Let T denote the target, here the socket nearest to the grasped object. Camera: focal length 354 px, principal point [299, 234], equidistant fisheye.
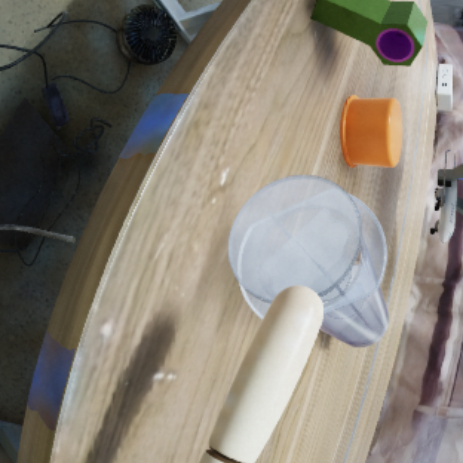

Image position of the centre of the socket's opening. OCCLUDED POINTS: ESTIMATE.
[395, 45]
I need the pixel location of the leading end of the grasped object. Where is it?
[307, 289]
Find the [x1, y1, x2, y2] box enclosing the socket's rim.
[378, 31, 411, 59]
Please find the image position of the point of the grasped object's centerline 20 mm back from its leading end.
[280, 347]
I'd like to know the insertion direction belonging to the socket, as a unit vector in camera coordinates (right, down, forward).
[0.34, -0.81, 0.47]
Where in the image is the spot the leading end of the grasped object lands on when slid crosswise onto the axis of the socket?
[305, 292]
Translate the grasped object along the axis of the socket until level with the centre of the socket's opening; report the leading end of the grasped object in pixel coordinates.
[396, 41]
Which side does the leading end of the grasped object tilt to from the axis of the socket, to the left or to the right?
Right
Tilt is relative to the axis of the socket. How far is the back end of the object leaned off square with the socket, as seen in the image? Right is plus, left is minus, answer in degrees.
-3°
